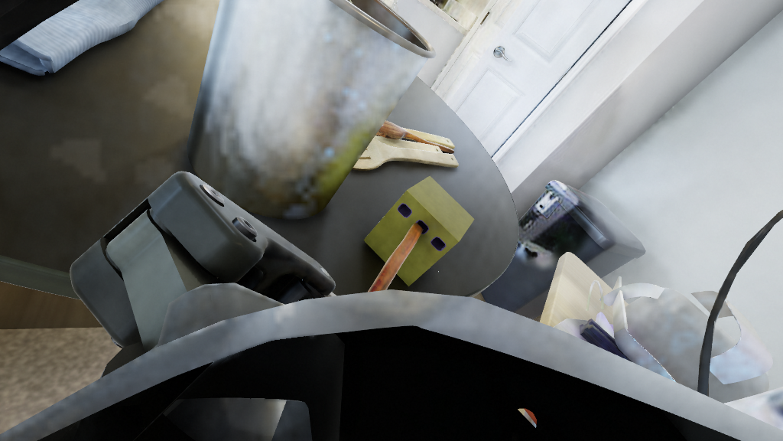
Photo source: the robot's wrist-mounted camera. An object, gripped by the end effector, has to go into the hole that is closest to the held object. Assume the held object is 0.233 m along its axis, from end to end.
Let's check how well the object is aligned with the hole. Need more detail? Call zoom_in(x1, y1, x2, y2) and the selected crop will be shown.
zoom_in(350, 180, 450, 280)
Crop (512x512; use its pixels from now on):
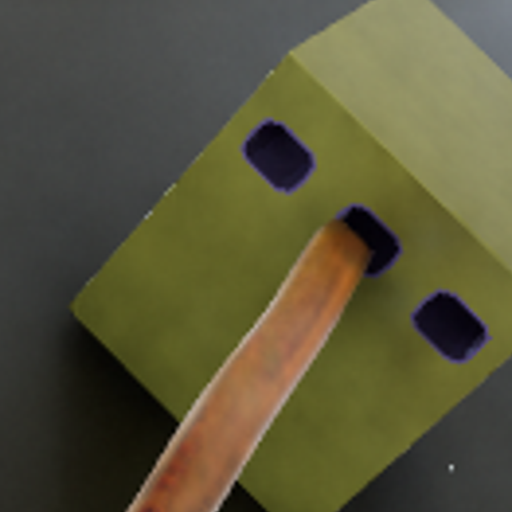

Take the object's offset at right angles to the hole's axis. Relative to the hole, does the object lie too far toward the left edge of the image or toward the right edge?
It lies too far toward the left edge.

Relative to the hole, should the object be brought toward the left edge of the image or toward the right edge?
It should be brought toward the right edge.

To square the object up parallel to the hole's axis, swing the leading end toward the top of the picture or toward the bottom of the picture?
Down

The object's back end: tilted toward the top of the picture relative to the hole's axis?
No

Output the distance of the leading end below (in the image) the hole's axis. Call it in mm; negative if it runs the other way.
+0.7

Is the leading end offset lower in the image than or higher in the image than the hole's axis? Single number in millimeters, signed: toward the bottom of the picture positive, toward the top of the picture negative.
+0.7

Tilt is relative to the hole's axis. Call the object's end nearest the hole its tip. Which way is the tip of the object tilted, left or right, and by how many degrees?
Left, 7 degrees

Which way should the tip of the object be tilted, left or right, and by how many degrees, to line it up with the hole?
Right, 7 degrees

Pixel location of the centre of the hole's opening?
(363, 241)

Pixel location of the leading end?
(343, 243)

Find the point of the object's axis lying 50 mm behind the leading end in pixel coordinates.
(252, 384)

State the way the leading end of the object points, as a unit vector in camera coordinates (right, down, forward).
[0.32, -0.36, 0.88]

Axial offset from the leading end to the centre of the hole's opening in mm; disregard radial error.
0.9 mm

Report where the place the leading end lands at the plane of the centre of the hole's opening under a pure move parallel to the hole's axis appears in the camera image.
(345, 241)

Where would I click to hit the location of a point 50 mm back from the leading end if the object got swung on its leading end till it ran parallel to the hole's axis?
(213, 365)
